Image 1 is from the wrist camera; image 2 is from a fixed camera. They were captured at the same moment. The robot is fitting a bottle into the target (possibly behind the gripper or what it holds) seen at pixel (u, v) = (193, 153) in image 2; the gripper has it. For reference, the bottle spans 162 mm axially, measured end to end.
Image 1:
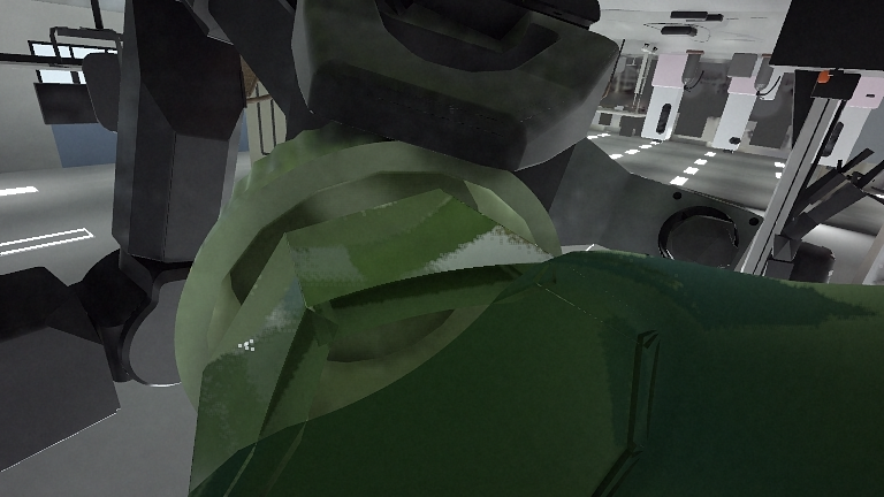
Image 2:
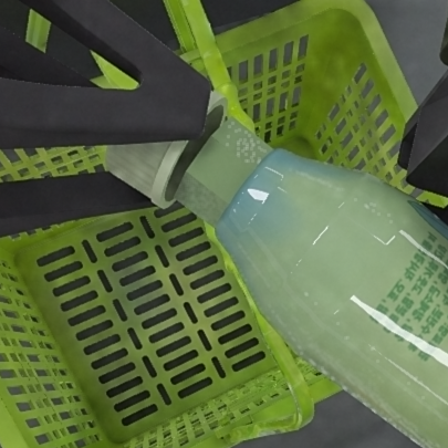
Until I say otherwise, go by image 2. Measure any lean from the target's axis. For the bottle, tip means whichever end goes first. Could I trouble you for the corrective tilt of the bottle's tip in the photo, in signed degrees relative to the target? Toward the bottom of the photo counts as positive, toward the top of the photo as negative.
+5°
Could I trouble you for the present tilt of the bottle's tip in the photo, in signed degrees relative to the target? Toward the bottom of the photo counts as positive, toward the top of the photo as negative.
-5°
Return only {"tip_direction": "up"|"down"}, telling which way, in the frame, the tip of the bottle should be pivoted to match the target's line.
{"tip_direction": "down"}
